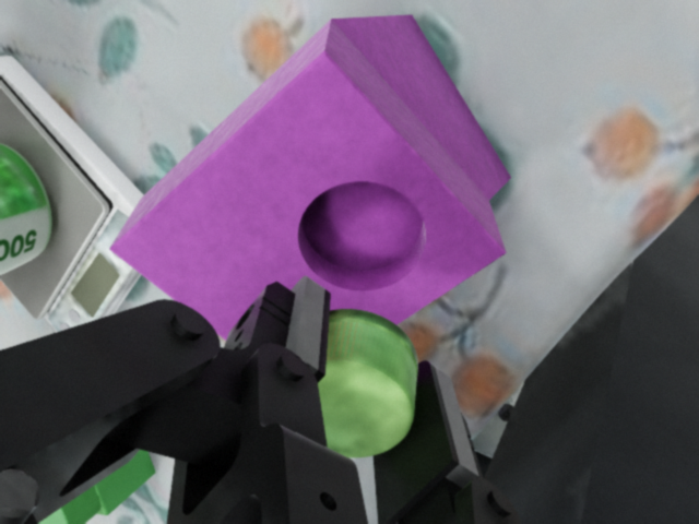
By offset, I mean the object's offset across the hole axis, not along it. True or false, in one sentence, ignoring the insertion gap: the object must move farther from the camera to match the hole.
False, it must not move farther from the camera.

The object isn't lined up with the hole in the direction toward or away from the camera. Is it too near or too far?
Too far

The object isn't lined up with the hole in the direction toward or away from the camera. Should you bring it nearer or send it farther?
Nearer

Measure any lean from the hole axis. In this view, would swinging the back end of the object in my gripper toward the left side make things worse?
Yes

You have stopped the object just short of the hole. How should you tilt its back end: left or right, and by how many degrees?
Right, 6°

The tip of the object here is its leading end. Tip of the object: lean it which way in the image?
Left

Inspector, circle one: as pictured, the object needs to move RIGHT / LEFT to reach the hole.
Right

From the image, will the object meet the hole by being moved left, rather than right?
No
